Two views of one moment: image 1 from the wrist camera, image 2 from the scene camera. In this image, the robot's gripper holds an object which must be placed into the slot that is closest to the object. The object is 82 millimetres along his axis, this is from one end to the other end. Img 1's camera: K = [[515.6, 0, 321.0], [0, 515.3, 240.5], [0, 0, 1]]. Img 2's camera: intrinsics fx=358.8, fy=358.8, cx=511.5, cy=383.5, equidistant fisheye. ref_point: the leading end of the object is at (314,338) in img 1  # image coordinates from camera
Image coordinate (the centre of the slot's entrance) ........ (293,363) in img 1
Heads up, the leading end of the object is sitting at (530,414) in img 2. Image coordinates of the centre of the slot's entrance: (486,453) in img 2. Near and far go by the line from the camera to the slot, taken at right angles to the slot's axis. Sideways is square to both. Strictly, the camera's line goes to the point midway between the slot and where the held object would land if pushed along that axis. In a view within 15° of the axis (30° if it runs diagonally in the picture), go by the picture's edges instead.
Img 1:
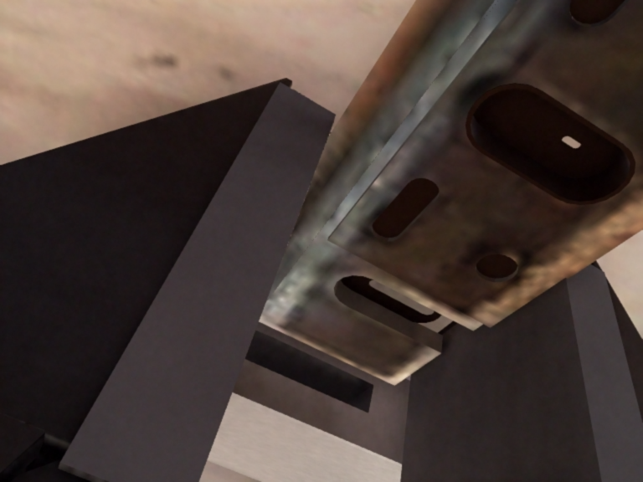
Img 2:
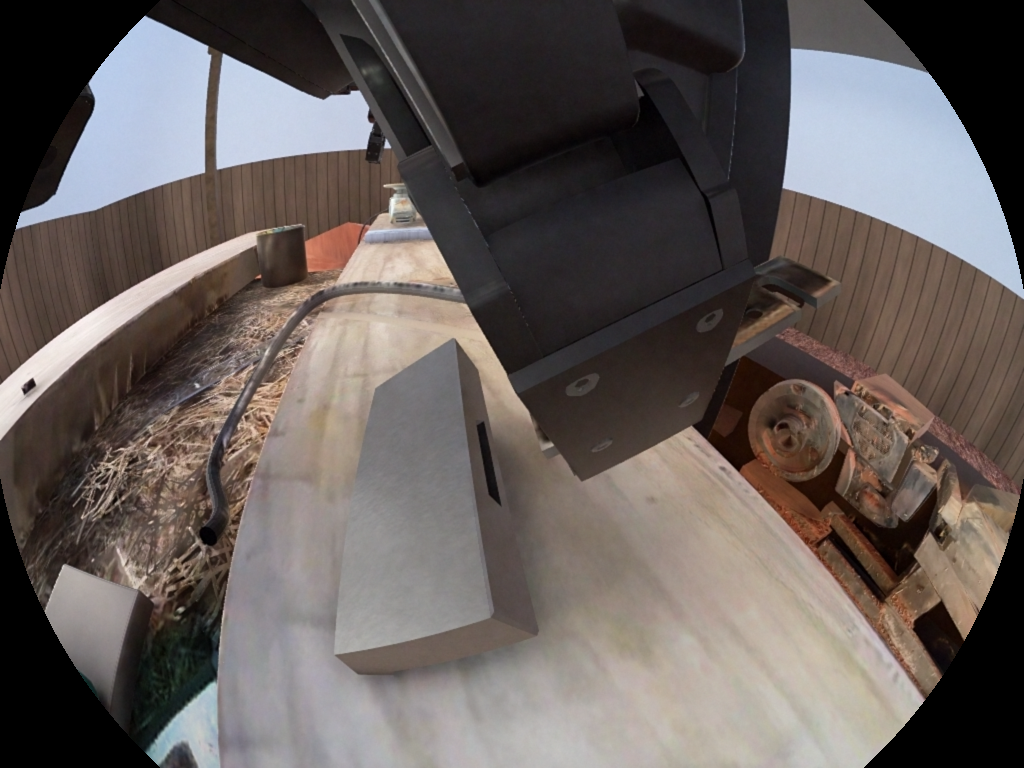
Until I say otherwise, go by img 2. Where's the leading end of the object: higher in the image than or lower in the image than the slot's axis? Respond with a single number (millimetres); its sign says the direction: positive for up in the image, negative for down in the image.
2.8

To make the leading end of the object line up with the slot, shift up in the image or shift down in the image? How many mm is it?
2.8 mm down

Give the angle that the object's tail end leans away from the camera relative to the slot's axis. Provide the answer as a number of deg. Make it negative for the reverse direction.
0.6

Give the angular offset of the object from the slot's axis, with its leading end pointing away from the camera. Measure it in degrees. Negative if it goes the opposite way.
-0.6
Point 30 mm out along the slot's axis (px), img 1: (389,268)
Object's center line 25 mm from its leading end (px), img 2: (632,362)
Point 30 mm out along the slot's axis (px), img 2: (604,386)
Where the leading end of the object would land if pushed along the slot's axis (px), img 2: (480,442)
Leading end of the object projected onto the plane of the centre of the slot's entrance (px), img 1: (280,372)
